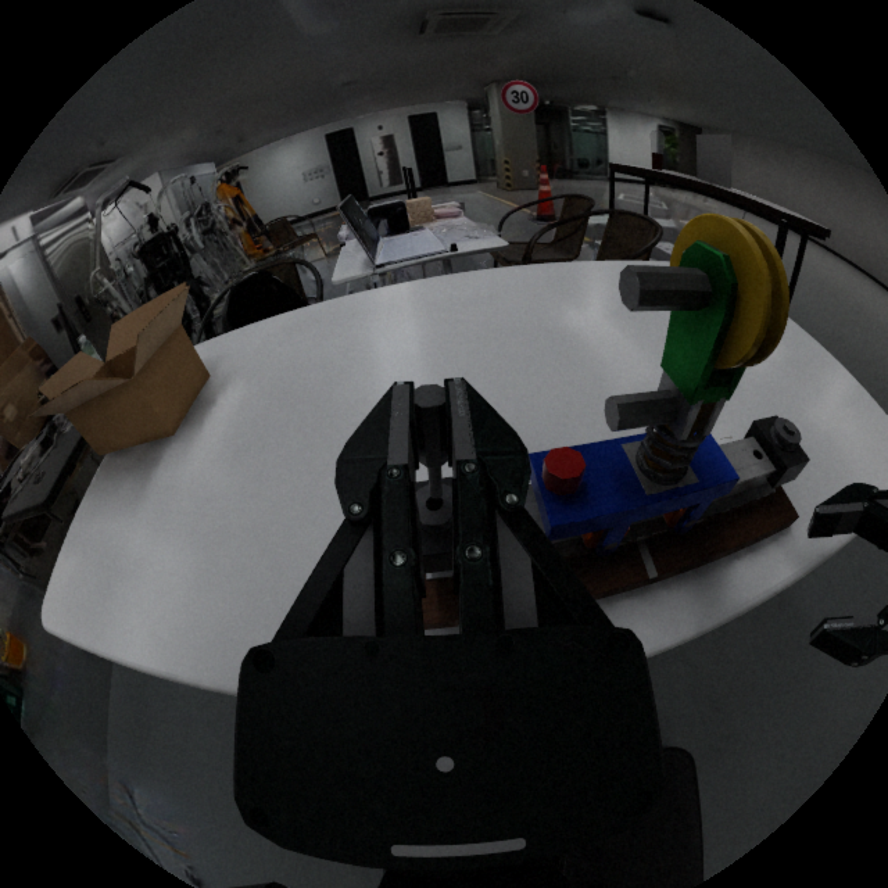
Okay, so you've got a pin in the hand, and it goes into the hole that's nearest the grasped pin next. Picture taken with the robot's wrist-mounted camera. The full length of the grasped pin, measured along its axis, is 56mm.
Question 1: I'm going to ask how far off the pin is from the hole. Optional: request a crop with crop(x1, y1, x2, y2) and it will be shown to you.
crop(380, 420, 520, 560)
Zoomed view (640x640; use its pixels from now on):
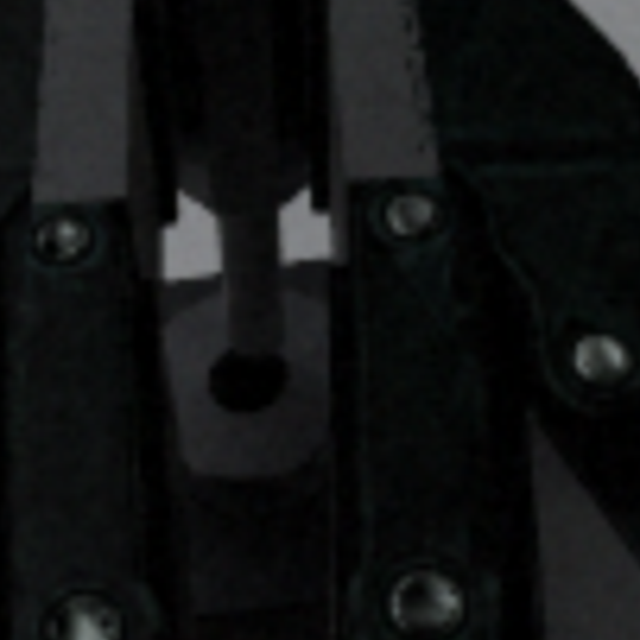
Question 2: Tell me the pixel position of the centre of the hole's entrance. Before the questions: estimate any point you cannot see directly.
(247, 378)
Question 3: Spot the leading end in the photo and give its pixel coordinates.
(257, 340)
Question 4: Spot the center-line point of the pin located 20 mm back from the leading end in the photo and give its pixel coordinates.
(247, 204)
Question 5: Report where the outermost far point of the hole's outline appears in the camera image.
(239, 350)
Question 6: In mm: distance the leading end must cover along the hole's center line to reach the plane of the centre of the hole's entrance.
4 mm
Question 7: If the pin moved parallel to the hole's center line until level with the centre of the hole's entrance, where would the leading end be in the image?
(263, 362)
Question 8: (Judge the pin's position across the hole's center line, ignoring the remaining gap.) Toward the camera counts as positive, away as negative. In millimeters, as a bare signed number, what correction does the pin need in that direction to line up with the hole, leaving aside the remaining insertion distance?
1
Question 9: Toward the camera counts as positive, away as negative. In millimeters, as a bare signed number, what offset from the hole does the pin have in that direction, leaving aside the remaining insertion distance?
-1
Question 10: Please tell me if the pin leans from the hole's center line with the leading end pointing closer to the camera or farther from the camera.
closer
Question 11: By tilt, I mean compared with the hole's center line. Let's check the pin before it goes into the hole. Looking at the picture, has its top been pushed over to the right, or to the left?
Right
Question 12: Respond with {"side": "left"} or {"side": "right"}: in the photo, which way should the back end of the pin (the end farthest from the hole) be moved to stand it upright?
{"side": "left"}
